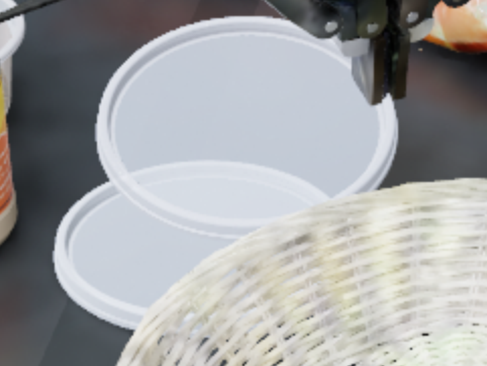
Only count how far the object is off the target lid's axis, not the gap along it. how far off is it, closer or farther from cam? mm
farther, 17.4 mm
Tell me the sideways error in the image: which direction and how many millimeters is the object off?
Right, 19.1 mm
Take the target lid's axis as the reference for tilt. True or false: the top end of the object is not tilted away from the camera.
True
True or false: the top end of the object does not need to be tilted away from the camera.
False
